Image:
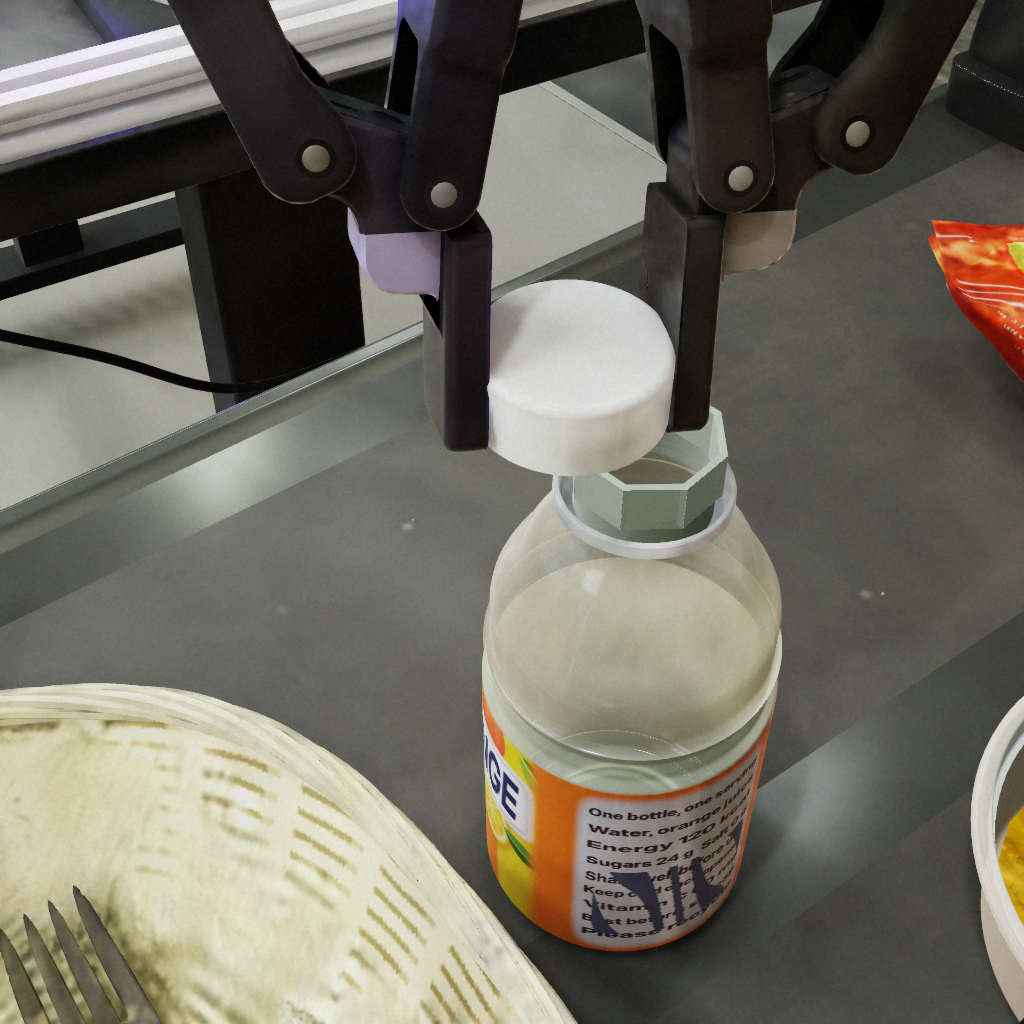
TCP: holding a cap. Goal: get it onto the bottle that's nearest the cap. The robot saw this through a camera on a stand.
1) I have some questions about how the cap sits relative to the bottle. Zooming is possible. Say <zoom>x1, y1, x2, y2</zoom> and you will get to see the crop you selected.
<zoom>240, 150, 830, 740</zoom>
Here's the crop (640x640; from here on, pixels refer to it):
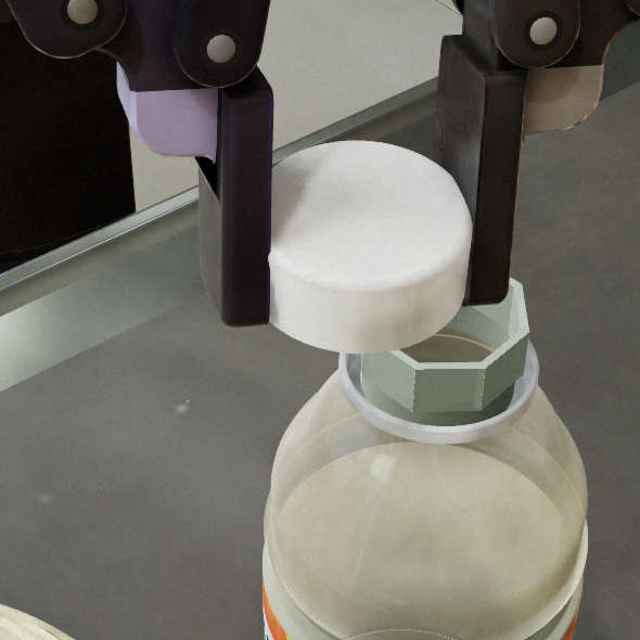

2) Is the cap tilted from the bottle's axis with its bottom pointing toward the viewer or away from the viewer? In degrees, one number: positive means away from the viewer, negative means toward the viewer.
0

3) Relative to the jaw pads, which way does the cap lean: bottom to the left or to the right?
right

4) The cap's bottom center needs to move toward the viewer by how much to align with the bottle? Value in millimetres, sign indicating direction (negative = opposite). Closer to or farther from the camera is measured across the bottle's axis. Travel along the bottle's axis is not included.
-7.2

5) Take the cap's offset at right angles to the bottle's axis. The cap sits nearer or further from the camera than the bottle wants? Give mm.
Nearer, 7.2 mm.

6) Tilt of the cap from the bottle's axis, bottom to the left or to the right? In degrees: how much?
0°

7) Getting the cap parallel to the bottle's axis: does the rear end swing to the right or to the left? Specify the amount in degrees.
0°

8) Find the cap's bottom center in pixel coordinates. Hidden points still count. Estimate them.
x=356, y=276

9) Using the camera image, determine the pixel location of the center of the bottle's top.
x=444, y=308

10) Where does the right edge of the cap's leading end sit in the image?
x=466, y=285

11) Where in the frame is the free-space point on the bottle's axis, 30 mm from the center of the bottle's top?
x=460, y=165

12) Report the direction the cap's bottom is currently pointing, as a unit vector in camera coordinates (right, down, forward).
[-0.02, 0.68, 0.74]

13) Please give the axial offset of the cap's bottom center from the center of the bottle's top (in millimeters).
12.4

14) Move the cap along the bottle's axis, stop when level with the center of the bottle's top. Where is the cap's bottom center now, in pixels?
x=353, y=332
